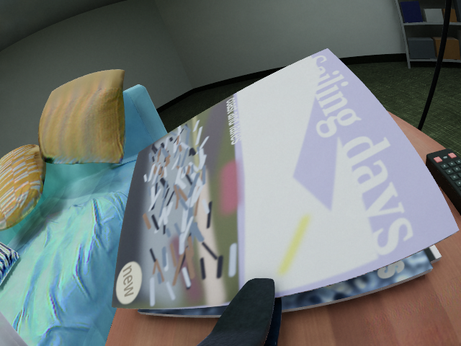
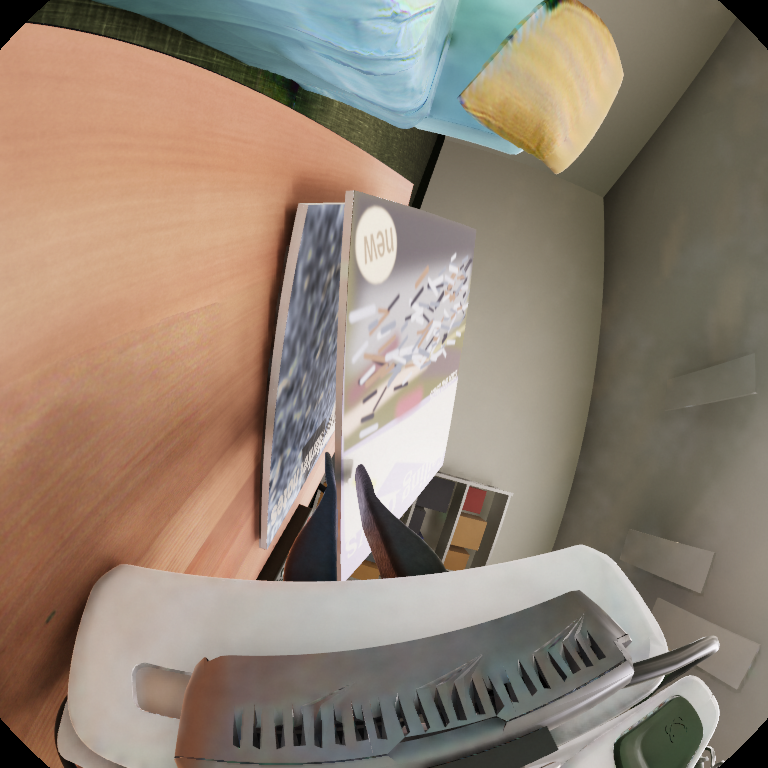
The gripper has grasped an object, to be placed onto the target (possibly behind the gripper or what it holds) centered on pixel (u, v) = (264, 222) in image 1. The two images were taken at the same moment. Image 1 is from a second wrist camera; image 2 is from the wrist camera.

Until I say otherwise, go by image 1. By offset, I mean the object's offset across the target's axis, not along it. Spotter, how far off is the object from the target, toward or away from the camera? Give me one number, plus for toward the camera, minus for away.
+14.4 mm

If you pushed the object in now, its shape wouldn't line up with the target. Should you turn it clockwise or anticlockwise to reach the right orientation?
Turn it anticlockwise.

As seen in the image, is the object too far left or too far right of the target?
Too far left

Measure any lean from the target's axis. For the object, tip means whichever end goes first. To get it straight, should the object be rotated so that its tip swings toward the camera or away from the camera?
Toward the camera

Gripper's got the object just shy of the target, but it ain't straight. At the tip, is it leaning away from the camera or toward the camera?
Away

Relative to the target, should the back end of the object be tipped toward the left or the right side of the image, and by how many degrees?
Toward the right side, 15 degrees

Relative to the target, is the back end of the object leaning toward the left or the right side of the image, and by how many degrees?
Toward the left side, 15 degrees

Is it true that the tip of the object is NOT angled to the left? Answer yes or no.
yes
